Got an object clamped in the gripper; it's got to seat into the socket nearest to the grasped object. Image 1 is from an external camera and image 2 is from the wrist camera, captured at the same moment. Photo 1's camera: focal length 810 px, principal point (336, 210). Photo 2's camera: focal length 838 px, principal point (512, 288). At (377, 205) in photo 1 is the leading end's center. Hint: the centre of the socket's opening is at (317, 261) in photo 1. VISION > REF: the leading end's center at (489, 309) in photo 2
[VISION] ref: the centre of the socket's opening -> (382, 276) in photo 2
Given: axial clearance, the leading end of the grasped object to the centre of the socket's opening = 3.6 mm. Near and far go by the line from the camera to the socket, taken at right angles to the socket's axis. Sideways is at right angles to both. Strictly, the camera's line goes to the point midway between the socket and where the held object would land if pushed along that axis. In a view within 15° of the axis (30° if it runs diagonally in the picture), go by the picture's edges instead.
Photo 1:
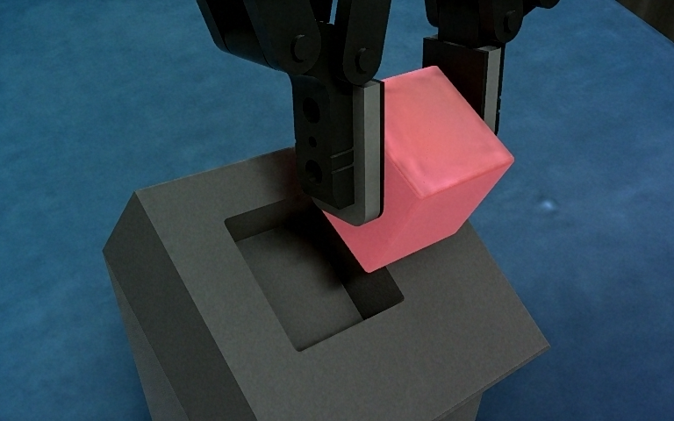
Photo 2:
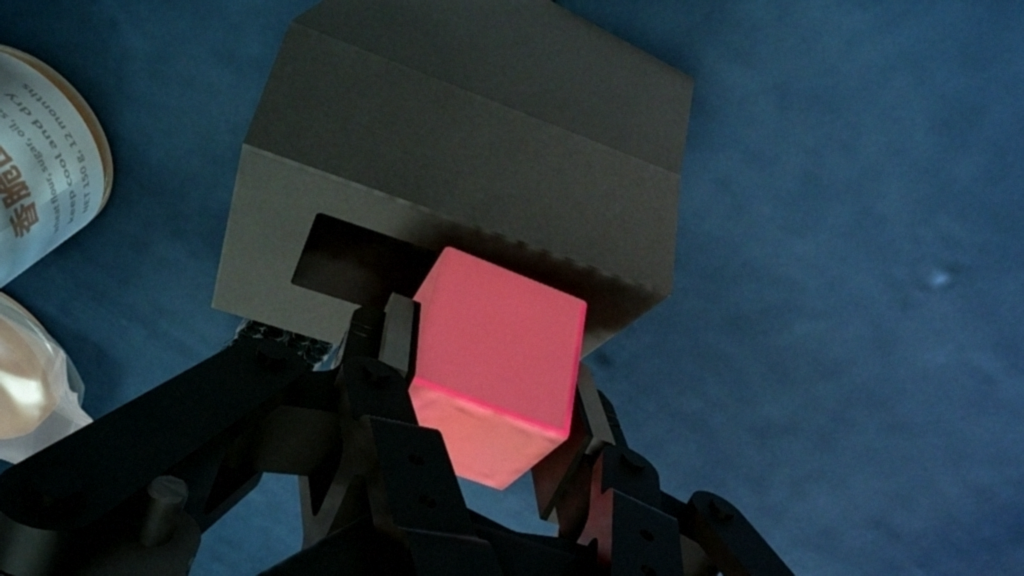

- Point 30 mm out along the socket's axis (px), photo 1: (371, 207)
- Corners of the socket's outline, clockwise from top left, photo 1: (222, 219), (334, 182), (406, 300), (297, 353)
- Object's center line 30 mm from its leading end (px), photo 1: (420, 139)
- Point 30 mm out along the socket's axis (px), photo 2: (352, 389)
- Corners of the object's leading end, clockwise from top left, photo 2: (446, 242), (589, 300), (525, 365), (399, 318)
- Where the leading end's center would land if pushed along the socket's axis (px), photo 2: (492, 296)
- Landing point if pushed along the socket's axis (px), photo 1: (371, 211)

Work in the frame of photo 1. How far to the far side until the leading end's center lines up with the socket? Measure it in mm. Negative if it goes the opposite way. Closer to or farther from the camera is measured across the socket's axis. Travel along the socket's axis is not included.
-27.4

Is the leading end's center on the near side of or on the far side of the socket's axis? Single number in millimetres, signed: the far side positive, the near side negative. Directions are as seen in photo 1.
27.4
